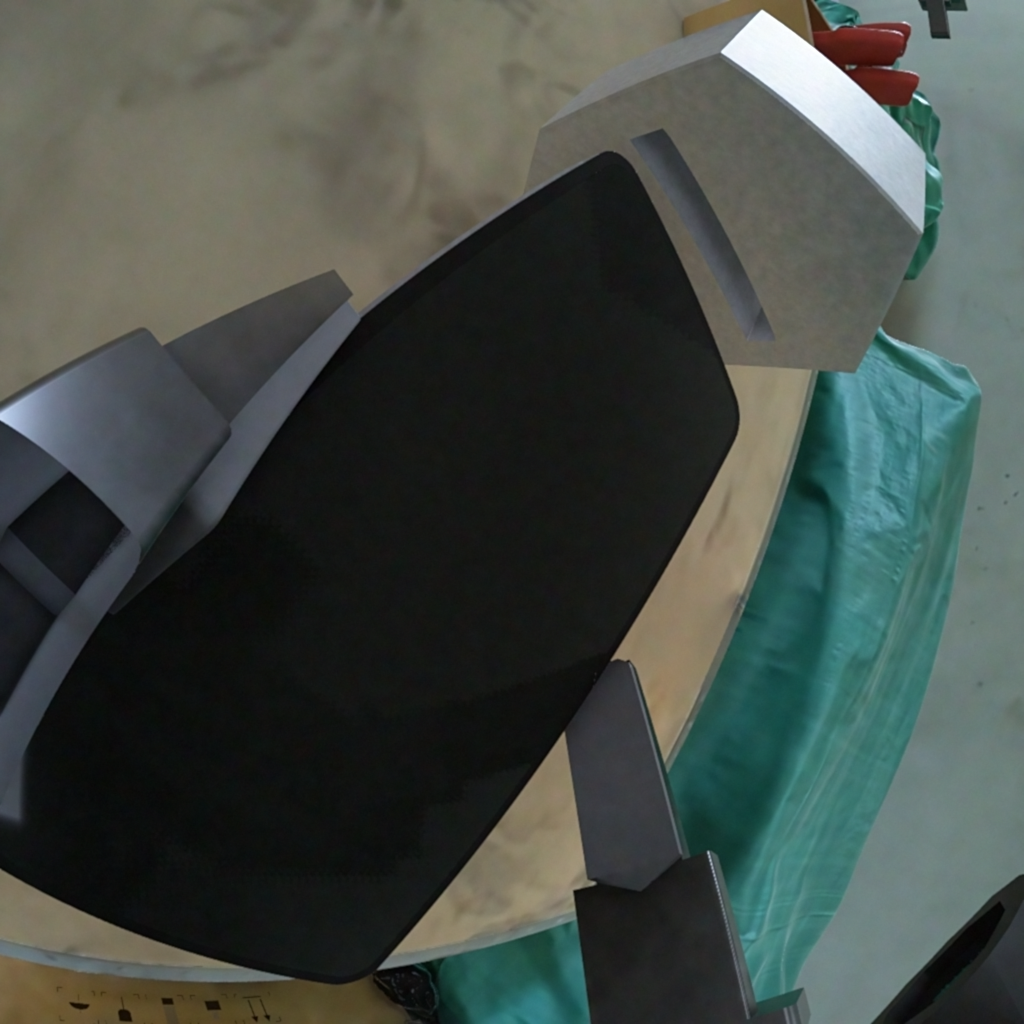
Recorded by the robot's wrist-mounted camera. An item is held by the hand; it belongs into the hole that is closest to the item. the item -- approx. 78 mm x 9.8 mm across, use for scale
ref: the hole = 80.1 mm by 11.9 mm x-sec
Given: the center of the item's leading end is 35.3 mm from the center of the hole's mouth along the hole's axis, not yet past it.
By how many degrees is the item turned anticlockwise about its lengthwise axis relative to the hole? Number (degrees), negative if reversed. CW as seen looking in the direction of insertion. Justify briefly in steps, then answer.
Across its leading end, its midline runs from [610, 162] to [726, 410]
Matched to the hole, that would run from [613, 161] to [723, 410]
So it's rolled about 1° anticlockwise
Final answer: 1

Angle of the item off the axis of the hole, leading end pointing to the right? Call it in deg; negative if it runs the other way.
5

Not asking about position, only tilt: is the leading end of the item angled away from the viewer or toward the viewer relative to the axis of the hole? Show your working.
If it were straight, the item would be seen about 50° from end-on
It's seen about 38° from end-on
Its rear end leans 50 - 38 = 12° toward the viewer, so its leading end points away from the viewer
Final answer: Away

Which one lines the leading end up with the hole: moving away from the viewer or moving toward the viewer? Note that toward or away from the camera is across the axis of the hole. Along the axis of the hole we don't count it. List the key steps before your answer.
Leading end at [678, 295], hole at [714, 246]
Gap along the axis ≈ 35.3 mm
Pushed straight in, it lands at [723, 215]
Its miss has a component of 30.9 px toward the viewer
Scale that way ≈ 2.44 px/mm
Offset = 30.9 / 2.44 = 12.7 mm
Final answer: Away

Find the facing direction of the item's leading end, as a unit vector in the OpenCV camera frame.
[0.57, -0.73, 0.38]

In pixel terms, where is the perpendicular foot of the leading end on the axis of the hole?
[671, 326]
